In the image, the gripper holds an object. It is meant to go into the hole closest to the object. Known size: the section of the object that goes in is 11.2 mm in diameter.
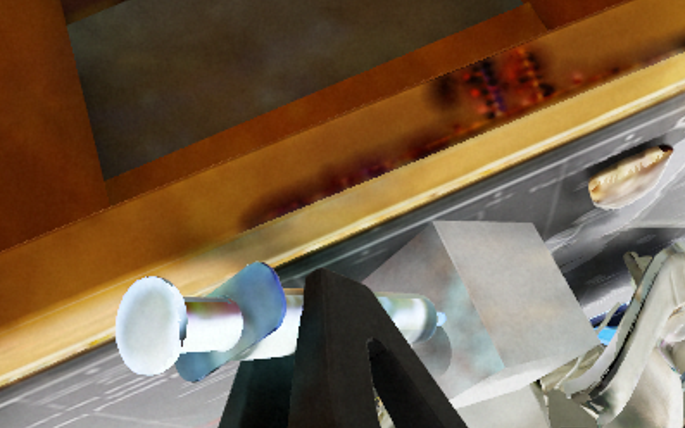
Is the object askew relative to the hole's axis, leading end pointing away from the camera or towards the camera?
Away
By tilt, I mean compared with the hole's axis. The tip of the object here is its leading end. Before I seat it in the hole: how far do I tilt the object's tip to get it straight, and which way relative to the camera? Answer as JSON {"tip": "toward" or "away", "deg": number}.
{"tip": "toward", "deg": 13}
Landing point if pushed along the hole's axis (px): [456, 315]
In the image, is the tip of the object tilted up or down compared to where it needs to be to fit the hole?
down
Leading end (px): [440, 317]
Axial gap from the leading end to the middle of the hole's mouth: 6.5 mm
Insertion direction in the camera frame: [0.71, 0.04, 0.70]
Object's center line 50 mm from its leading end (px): [315, 320]
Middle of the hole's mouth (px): [428, 349]
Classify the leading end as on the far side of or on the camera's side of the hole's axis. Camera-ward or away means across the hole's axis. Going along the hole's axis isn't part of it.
Camera's side
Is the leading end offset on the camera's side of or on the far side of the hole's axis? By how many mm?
Camera's side, 11.2 mm
